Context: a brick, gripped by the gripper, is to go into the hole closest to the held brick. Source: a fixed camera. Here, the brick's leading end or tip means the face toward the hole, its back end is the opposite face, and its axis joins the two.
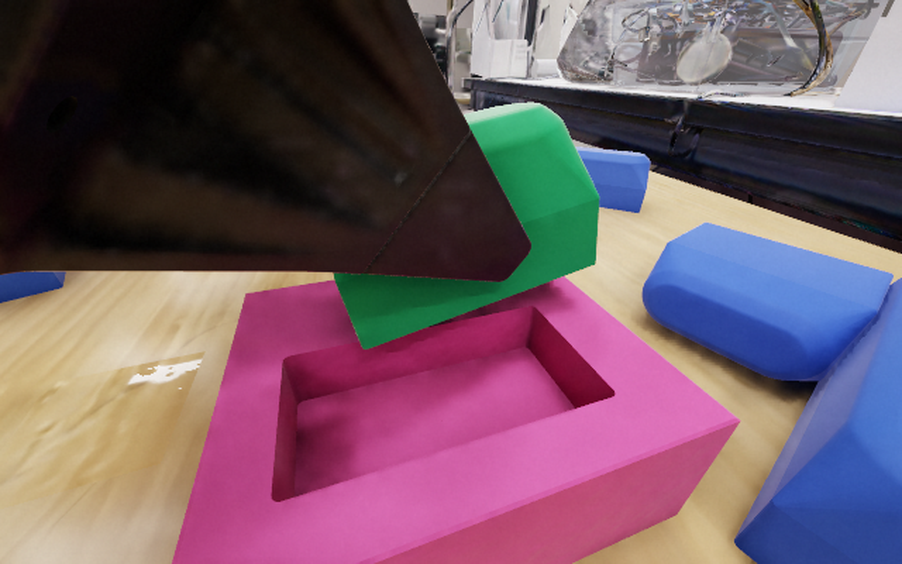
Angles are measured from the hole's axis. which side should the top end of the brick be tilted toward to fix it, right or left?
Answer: right
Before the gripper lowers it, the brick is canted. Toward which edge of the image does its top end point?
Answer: Left
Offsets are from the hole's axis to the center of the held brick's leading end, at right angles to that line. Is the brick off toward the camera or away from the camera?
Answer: away from the camera
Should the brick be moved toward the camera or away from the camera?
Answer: toward the camera
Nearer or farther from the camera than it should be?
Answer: farther
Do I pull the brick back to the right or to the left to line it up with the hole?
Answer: left
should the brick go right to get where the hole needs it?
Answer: no
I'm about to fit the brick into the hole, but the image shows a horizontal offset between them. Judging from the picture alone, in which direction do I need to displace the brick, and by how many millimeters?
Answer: Left, 5 mm.
